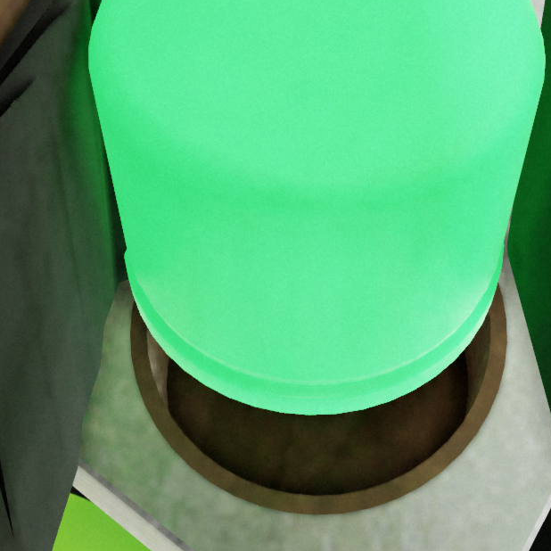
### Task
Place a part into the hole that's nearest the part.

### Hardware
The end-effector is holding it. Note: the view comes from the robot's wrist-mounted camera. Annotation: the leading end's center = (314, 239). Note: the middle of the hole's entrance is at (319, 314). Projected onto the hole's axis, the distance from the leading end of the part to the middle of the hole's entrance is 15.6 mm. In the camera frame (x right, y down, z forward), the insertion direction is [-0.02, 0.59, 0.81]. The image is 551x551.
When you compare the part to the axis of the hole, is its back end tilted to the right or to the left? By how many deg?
0.1° right

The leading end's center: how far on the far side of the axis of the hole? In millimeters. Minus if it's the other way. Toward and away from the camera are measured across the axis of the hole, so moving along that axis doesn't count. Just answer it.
-0.2

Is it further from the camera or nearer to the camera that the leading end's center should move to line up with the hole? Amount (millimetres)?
0.2 mm further

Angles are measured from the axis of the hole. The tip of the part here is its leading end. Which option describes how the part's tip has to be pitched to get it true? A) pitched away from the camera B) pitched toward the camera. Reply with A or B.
A
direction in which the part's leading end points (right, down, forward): [-0.02, 0.66, 0.75]
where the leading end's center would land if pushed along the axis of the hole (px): (313, 315)
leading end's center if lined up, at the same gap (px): (321, 237)
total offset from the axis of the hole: 0.6 mm
